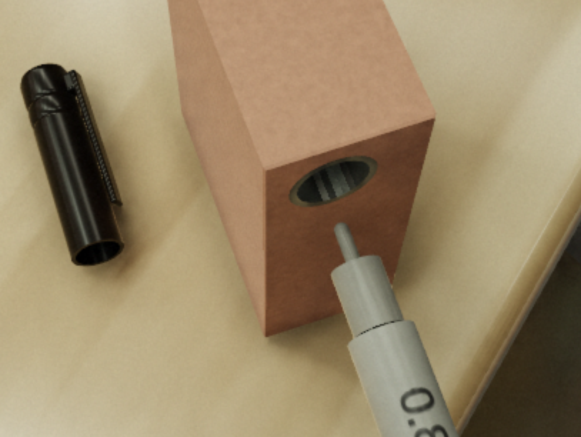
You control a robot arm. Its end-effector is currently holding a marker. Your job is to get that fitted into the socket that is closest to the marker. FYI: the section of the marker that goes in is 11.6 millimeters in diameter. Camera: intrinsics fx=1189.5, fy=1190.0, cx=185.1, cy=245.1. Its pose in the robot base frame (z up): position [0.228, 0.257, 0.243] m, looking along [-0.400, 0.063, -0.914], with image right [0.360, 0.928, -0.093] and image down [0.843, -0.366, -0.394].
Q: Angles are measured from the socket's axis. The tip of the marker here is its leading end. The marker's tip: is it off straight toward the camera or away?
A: Toward, by 3.9°.
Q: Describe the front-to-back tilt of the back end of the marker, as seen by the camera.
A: Leaning away from the camera
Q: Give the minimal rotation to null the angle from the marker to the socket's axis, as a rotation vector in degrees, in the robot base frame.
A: [0, -4, 1]
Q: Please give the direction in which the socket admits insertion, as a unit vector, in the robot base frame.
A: [-1.00, 0.06, 0.00]
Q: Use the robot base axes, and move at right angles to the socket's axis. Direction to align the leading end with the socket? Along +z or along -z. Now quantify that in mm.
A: 9.7 mm +z
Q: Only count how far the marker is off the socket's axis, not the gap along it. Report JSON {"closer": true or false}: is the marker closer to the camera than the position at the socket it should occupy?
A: {"closer": false}
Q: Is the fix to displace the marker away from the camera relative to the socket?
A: No
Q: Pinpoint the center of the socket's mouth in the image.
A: (333, 182)
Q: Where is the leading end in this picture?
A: (339, 223)
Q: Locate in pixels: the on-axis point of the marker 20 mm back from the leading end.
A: (379, 330)
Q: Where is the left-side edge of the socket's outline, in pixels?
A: (297, 197)
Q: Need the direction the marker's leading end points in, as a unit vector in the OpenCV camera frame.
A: [-0.29, -0.90, 0.34]
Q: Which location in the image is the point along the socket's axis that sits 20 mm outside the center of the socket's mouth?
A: (378, 289)
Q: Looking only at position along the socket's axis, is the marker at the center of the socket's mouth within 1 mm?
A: No
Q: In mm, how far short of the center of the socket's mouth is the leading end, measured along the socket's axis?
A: 3.2 mm
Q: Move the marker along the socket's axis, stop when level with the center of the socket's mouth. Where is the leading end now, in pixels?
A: (332, 207)
